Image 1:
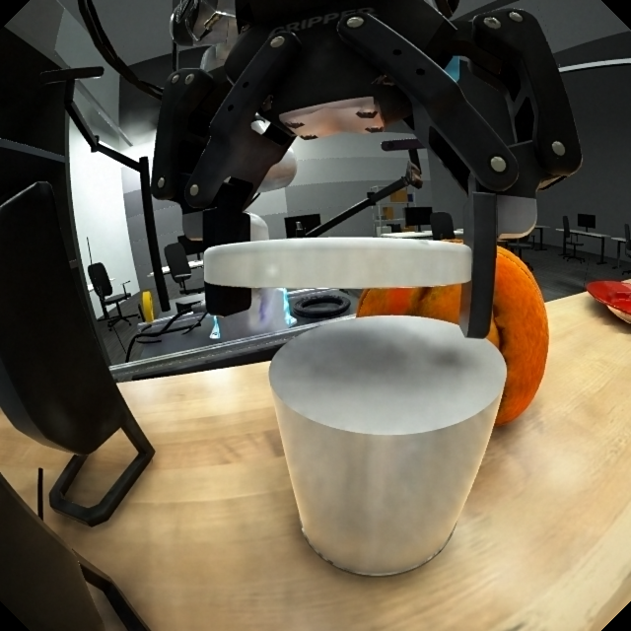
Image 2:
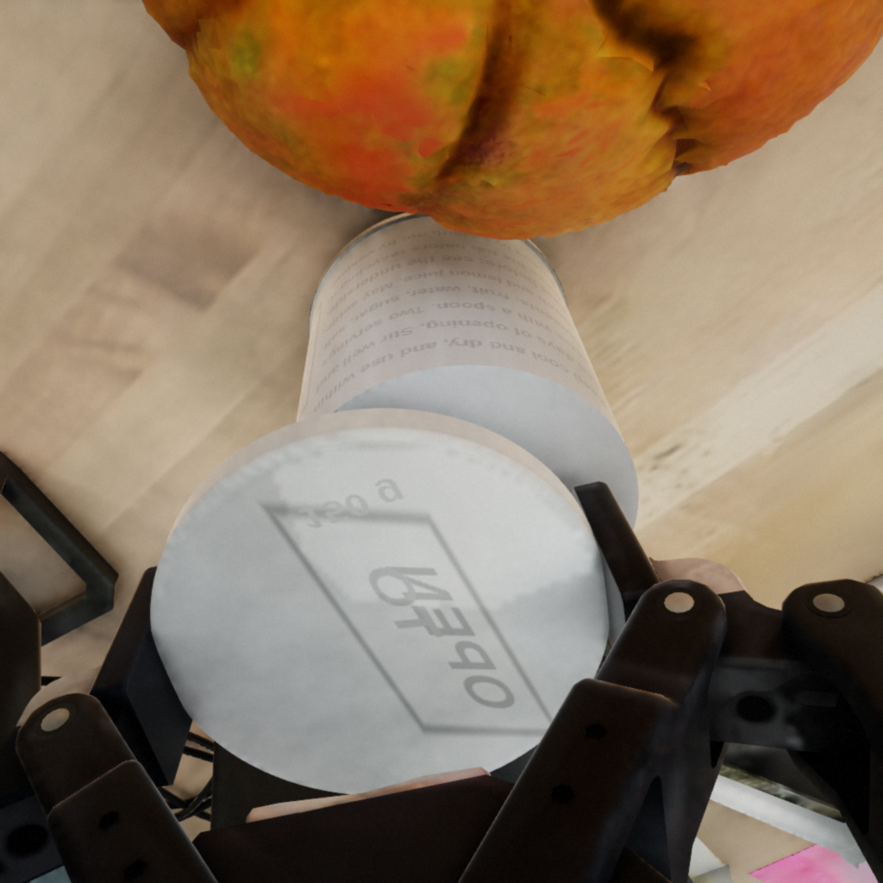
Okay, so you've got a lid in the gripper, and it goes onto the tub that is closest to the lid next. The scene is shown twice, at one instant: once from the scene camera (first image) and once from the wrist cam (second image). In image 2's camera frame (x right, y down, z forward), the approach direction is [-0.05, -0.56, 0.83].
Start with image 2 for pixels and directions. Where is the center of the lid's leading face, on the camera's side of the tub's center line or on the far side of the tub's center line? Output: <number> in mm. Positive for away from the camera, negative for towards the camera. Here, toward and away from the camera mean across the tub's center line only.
-1.3

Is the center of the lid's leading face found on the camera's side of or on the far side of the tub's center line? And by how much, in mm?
camera's side, 1.3 mm

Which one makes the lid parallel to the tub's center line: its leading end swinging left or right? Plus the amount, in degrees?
right, 1°

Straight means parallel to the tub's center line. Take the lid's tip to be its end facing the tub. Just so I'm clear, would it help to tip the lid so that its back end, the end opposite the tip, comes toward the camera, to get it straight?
No

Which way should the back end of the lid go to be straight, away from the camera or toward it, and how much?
Away from the camera, 8 degrees.
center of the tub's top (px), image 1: [387, 354]
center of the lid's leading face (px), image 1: [337, 273]
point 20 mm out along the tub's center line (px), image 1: [386, 291]
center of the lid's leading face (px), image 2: [384, 606]
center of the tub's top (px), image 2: [462, 520]
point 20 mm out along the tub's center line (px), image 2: [469, 588]
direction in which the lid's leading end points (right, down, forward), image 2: [-0.06, -0.44, 0.90]
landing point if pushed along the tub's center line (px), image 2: [385, 519]
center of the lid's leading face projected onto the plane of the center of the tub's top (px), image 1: [343, 346]

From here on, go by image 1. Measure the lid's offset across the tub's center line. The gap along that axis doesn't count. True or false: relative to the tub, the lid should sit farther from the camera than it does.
False

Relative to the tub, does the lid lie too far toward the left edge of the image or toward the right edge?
It lies too far toward the left edge.
